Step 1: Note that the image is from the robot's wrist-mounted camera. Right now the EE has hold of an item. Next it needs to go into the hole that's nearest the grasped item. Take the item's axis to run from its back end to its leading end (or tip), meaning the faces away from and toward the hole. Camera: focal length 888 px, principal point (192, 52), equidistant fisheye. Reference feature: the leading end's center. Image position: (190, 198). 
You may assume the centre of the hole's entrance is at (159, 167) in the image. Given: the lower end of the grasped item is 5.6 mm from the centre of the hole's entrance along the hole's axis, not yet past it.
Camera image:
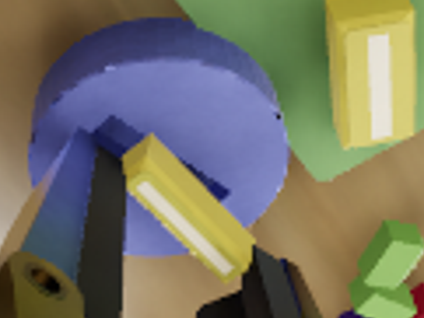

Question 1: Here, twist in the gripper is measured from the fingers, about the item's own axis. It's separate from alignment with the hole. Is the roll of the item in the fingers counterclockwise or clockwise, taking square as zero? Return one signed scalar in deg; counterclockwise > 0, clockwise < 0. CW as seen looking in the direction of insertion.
-13

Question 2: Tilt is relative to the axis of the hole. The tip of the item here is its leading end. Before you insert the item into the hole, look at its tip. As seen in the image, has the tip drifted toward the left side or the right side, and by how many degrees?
The right side, 8 degrees

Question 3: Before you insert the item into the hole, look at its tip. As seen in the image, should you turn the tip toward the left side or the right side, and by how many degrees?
The left side, 8 degrees

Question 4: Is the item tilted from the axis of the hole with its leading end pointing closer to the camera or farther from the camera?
Farther

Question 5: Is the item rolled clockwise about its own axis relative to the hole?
Yes

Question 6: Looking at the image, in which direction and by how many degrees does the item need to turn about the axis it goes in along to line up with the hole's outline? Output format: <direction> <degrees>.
counterclockwise 6

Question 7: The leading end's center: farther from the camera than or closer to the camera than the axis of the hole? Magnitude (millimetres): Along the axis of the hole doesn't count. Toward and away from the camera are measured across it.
Farther, 4.2 mm

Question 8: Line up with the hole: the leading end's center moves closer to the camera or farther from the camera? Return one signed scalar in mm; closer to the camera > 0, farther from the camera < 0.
4.2
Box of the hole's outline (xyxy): [82, 113, 232, 216]
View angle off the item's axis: 30°
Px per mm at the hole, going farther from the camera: 3.7
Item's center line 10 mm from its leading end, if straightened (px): (194, 233)
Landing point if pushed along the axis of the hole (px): (188, 180)
